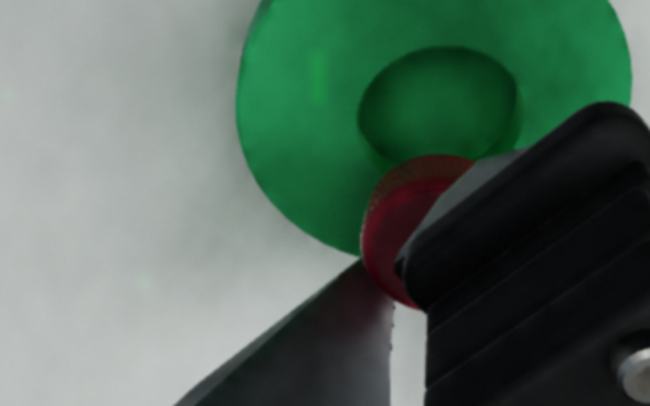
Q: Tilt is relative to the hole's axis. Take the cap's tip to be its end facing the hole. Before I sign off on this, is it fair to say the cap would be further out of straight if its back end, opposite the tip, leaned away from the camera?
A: No

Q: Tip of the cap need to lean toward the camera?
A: Yes

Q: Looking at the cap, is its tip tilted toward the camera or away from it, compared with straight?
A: away

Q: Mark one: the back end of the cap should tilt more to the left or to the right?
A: right

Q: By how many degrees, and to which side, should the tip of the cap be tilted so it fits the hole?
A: 7° to the left

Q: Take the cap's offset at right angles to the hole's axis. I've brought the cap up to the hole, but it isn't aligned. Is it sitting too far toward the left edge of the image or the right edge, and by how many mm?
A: The left edge, 5 mm

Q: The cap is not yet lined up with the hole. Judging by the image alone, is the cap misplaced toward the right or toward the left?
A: Toward the left

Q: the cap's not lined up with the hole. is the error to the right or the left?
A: to the left

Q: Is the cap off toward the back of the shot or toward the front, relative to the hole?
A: Toward the back

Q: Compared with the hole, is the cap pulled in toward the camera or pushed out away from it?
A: Pushed out

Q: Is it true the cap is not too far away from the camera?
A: No
